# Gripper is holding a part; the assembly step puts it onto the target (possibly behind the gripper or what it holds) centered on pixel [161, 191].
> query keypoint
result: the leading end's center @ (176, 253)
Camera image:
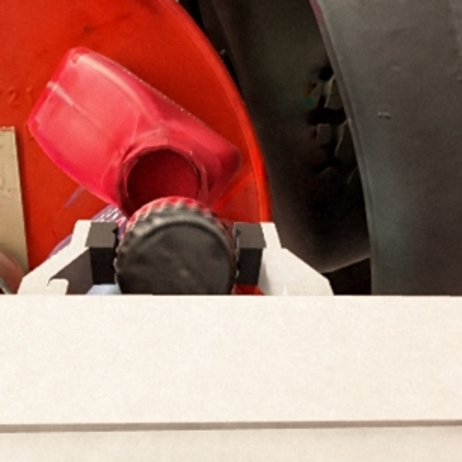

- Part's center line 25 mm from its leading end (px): (176, 269)
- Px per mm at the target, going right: 2.5
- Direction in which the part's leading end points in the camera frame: [-0.04, -0.12, 0.99]
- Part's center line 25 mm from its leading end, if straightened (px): (177, 279)
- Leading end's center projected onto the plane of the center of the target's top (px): (175, 241)
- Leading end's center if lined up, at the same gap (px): (161, 200)
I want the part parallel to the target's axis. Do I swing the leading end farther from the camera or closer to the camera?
Closer
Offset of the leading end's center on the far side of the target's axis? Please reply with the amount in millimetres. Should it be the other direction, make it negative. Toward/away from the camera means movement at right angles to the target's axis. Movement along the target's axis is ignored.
21.5
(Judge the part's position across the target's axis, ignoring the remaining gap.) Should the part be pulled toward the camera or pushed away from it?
pulled
